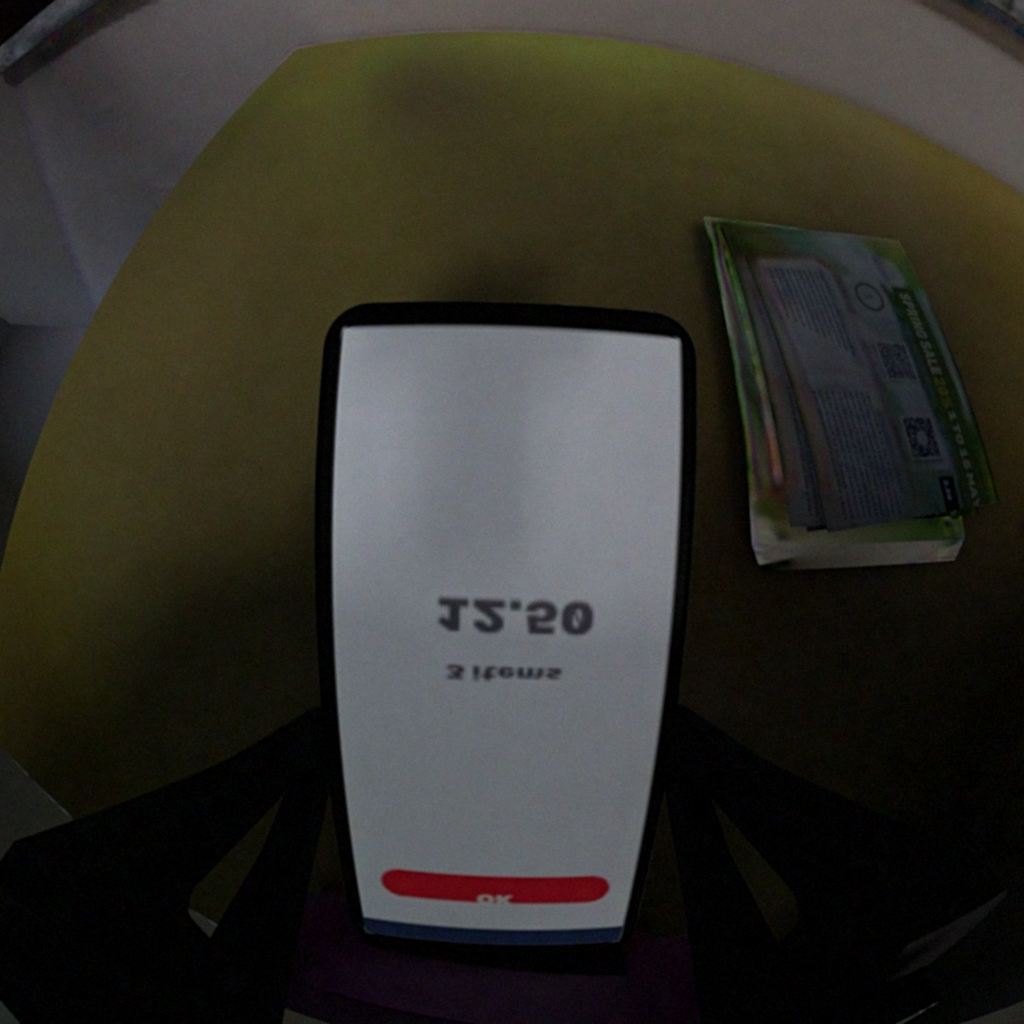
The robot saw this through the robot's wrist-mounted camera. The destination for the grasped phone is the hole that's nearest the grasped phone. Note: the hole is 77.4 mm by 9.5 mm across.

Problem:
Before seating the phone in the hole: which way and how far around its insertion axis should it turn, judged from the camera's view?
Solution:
clockwise 6°
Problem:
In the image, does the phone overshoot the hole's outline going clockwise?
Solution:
No.
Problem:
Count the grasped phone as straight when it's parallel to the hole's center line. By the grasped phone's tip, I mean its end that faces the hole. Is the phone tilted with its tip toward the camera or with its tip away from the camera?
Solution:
It's tilted 10° with its tip toward the camera.
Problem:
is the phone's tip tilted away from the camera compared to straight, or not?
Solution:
no
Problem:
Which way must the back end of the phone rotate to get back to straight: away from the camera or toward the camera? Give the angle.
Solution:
Toward the camera, 10°
